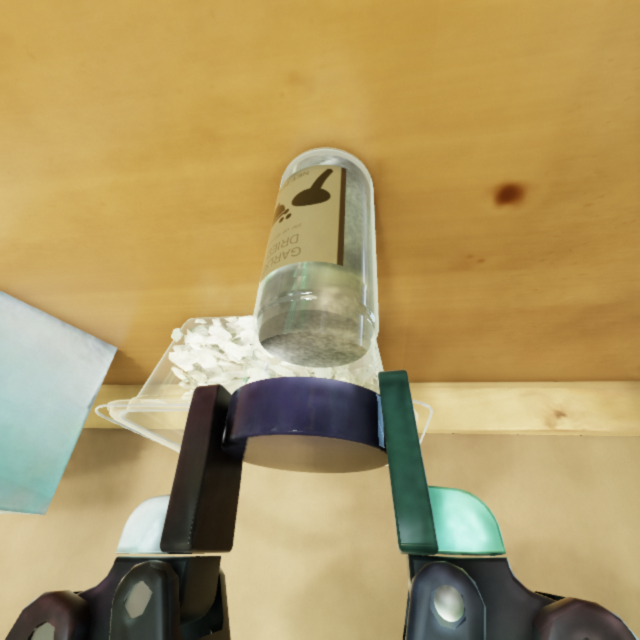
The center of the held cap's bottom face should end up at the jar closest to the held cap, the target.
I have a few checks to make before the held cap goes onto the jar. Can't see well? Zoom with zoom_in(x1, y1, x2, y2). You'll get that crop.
zoom_in(150, 230, 390, 470)
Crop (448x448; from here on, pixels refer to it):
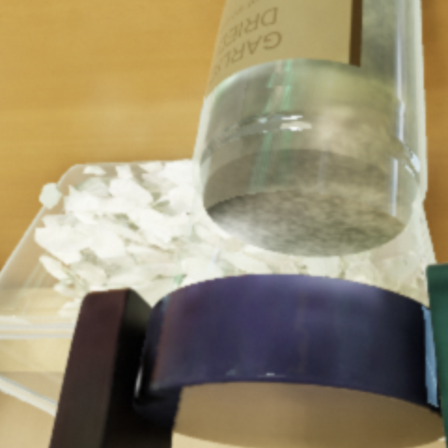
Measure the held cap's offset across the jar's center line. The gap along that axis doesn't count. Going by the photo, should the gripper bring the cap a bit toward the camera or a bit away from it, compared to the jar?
A bit away from the camera, 3.0 mm.
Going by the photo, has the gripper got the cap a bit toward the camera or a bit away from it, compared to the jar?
A bit toward the camera, 3.0 mm.
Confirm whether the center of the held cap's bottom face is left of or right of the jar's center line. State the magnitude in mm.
0.5 mm right
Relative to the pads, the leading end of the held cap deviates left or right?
right
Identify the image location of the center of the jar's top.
(306, 210)
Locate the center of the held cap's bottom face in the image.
(299, 334)
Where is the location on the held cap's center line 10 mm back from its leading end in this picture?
(294, 402)
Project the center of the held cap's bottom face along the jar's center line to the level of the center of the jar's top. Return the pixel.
(310, 201)
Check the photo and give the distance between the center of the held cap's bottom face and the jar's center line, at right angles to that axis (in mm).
3.0
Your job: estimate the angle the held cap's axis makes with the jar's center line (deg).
1
